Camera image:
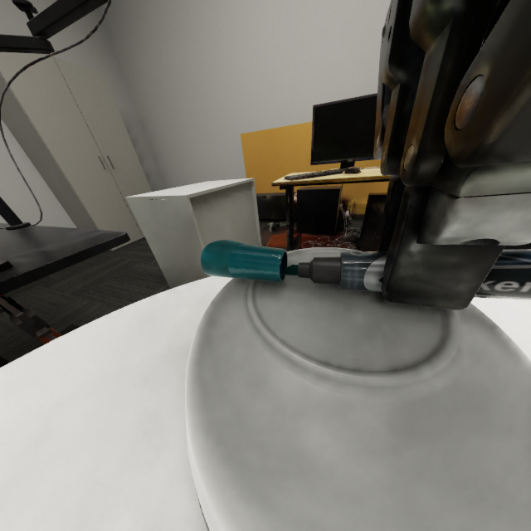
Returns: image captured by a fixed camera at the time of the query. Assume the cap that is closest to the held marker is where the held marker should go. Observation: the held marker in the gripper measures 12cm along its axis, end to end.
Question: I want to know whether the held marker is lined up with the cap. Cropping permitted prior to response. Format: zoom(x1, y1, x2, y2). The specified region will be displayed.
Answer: zoom(250, 220, 360, 330)
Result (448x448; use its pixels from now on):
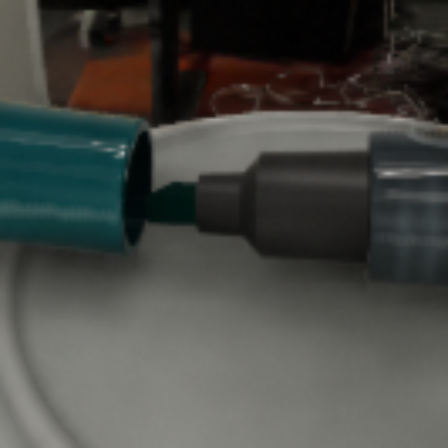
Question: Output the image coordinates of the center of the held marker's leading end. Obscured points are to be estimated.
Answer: [149, 205]
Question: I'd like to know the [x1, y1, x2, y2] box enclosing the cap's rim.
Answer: [124, 130, 151, 245]
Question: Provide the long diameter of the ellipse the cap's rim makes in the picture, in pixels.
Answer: 116
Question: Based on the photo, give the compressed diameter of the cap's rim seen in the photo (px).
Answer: 25
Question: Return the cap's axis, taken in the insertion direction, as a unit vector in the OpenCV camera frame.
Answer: [-0.94, -0.11, 0.31]
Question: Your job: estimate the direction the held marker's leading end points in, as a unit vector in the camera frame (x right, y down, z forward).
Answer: [-0.92, -0.01, 0.39]
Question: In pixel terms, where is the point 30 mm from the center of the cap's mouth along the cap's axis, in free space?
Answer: [422, 220]
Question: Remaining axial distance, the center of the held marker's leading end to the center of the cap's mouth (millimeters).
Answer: 0.9 mm
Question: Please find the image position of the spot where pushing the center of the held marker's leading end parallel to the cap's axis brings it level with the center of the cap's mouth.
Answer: [142, 204]
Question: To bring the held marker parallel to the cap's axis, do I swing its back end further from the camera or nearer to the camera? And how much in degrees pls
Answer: 5° further
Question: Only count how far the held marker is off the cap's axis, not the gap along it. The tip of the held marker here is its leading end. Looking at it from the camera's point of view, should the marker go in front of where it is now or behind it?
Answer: front
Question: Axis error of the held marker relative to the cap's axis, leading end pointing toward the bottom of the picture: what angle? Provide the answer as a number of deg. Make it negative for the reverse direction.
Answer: 6
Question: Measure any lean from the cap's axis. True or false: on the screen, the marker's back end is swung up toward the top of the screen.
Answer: True
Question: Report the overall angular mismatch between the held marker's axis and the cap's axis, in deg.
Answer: 7
